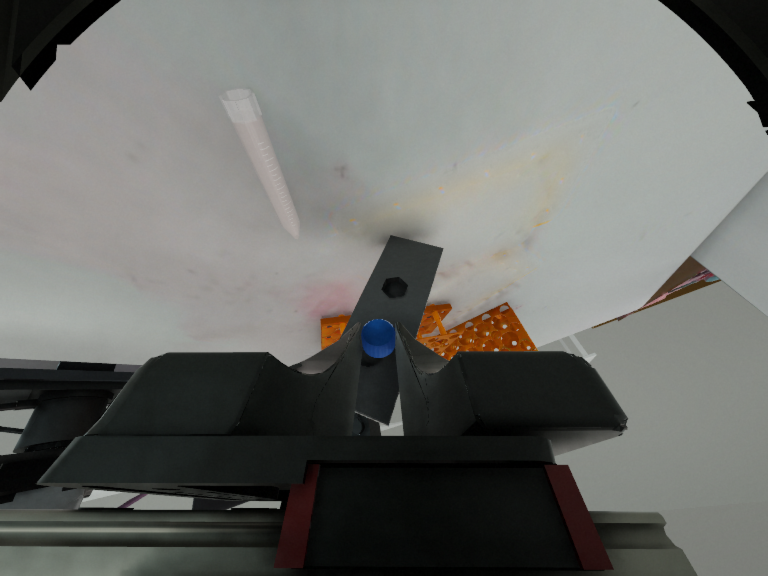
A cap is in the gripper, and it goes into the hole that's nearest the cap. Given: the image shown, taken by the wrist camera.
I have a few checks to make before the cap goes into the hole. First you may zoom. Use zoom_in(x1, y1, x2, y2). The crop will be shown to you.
zoom_in(330, 300, 430, 400)
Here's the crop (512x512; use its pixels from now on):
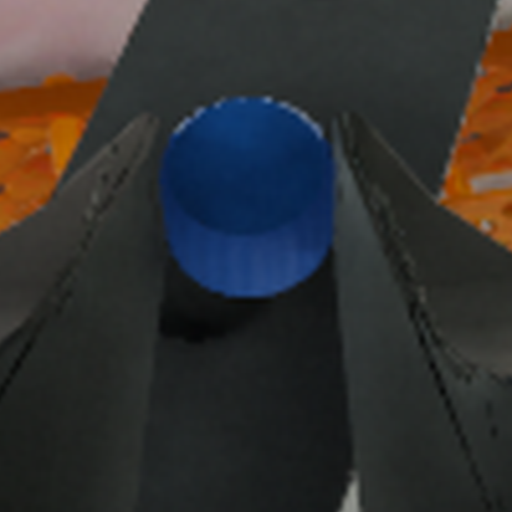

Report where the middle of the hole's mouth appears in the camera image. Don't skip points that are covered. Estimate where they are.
(199, 257)

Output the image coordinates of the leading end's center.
(250, 216)

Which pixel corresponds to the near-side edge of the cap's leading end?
(266, 295)

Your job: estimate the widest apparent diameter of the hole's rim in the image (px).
167 px

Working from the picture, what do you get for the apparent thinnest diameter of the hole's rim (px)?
159 px

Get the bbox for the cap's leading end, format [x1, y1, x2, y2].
[165, 144, 335, 296]

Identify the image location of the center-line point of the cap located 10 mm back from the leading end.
(247, 174)

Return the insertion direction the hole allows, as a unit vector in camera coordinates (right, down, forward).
[0.02, 0.54, 0.84]

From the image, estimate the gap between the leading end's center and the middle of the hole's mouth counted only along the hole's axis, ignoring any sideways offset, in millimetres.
24 mm

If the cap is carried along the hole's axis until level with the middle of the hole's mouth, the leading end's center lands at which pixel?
(257, 276)

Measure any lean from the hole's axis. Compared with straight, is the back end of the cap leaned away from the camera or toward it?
Away from the camera

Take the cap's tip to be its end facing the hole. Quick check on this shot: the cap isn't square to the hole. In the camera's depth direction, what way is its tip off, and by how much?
Toward the camera, 9°

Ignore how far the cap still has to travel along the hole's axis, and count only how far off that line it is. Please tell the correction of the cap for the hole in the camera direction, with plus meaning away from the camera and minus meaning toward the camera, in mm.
+4 mm

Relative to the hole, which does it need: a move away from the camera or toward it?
away
